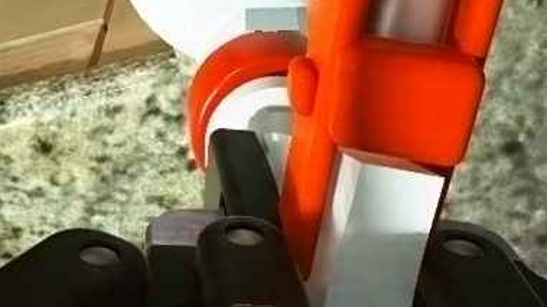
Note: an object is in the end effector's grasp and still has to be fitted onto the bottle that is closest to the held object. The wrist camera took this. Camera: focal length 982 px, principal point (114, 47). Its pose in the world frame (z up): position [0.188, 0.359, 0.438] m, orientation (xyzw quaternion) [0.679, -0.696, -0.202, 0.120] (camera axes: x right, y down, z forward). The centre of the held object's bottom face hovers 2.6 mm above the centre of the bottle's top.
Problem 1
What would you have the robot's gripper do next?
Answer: Tilt the object's rear end 5.7 degrees left and 6.5 degrees farther from the camera, pivoting on its leading end. Move the object 3 mm closer to the camera. Then slide it straight on.
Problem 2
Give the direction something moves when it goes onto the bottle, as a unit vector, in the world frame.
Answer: [0.00, 0.00, -1.00]
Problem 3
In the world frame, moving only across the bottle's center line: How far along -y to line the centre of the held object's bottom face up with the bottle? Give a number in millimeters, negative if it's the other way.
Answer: 1
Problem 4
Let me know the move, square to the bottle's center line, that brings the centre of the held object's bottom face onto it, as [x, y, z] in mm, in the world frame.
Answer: [3.3, -0.9, 0.0]
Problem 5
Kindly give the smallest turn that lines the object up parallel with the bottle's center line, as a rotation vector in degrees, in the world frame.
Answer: [-5, -7, 0]
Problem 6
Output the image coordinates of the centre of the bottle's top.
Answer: (270, 85)
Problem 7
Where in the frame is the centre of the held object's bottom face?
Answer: (266, 105)
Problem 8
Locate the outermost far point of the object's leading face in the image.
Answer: (272, 176)
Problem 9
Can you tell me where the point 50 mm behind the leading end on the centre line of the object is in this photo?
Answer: (305, 227)
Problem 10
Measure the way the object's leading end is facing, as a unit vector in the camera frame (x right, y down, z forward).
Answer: [0.02, -0.33, 0.94]
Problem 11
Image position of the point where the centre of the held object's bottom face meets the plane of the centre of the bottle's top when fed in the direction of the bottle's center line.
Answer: (266, 99)
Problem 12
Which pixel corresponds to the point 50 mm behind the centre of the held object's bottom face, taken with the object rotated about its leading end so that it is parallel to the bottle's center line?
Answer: (275, 259)
